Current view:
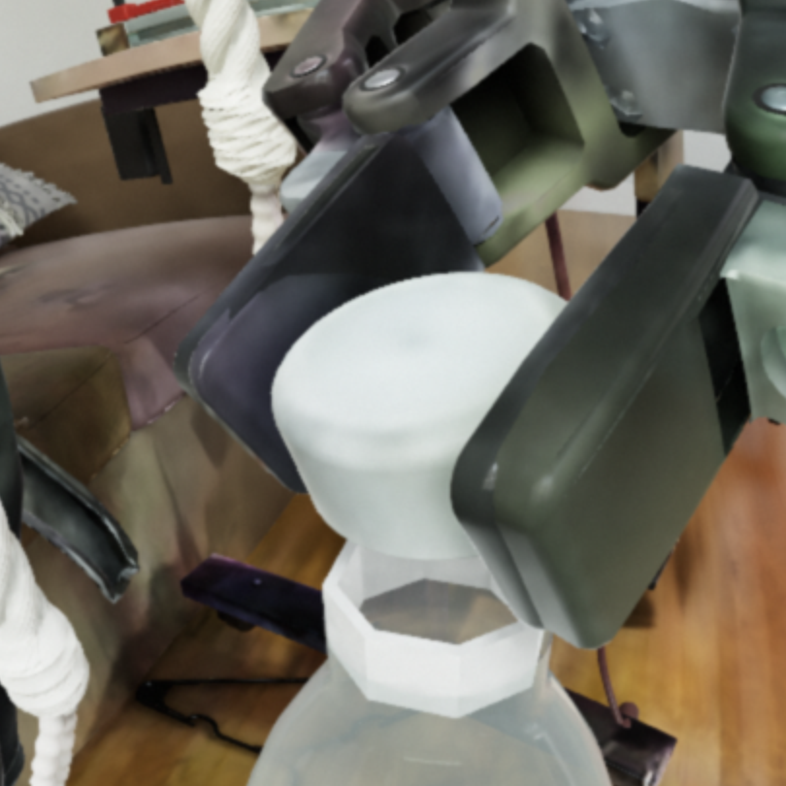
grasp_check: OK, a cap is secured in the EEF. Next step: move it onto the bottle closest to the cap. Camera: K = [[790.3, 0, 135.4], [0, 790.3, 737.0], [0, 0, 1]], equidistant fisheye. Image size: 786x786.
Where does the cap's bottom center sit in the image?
(454, 449)

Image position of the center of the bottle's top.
(438, 575)

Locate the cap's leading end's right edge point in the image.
(605, 431)

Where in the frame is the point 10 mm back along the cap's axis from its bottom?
(429, 363)

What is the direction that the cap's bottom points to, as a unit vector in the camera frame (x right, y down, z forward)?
[0.47, 0.51, 0.72]

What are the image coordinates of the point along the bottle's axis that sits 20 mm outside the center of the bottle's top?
(431, 394)

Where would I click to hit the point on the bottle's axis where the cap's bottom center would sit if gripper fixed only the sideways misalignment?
(435, 462)

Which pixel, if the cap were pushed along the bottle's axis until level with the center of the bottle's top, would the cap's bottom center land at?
(456, 561)

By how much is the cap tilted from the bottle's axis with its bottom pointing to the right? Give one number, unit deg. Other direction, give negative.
11

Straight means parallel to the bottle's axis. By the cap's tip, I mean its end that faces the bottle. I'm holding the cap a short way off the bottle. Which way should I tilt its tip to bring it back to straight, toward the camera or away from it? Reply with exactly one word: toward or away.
toward

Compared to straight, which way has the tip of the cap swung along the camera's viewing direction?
Away from the camera

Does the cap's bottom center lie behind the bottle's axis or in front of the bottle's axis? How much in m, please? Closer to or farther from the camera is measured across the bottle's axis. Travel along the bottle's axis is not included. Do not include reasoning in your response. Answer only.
0.003 m behind

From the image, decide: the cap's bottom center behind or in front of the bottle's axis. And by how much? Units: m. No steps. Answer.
0.003 m behind

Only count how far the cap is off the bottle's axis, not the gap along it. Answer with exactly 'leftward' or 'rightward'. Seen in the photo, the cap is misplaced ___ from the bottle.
rightward

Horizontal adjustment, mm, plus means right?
-2 mm
